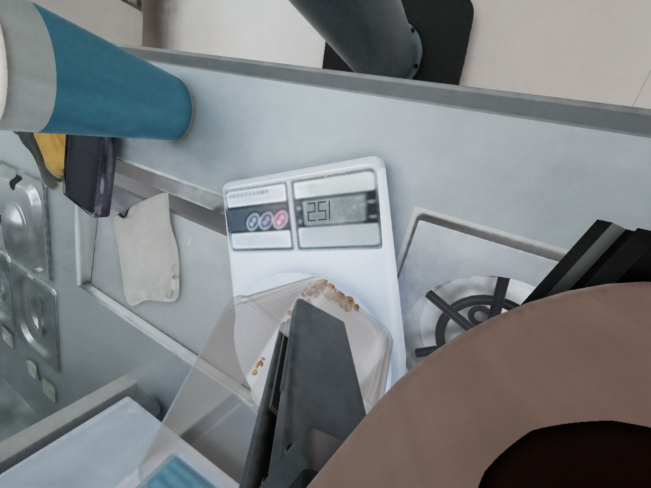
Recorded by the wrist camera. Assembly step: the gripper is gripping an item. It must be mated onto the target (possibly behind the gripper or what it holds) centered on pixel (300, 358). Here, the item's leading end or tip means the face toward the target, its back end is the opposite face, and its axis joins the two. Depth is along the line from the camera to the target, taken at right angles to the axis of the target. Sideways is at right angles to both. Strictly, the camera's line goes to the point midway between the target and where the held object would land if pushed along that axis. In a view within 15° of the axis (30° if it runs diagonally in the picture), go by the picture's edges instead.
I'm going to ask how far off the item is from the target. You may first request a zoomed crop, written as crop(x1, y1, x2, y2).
crop(130, 88, 530, 488)
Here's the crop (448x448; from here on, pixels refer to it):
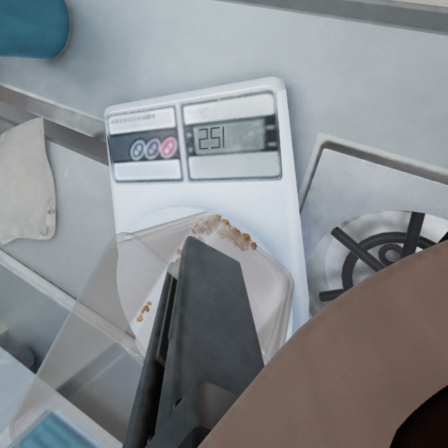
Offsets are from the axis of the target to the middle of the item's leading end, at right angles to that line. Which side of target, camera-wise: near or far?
Near.
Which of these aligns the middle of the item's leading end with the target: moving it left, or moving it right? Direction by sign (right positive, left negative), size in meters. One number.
-0.0087
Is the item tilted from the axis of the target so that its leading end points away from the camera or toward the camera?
Away
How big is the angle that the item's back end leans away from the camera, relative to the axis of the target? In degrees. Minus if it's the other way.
-6
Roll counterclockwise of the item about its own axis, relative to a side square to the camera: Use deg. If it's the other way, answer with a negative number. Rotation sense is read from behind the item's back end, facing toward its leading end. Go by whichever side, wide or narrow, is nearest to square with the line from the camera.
+4
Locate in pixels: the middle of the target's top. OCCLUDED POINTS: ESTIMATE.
(191, 302)
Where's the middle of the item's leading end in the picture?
(199, 313)
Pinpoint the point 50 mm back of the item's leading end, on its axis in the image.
(156, 363)
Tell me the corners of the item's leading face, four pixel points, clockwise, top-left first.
(207, 203), (302, 277), (191, 414), (119, 342)
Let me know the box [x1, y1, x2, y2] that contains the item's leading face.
[119, 203, 302, 414]
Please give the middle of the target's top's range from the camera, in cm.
24.4 cm
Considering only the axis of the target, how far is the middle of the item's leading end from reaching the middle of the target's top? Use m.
0.0151 m
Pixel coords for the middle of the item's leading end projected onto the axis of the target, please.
(180, 314)
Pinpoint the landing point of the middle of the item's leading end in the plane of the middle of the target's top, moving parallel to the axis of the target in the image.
(209, 301)
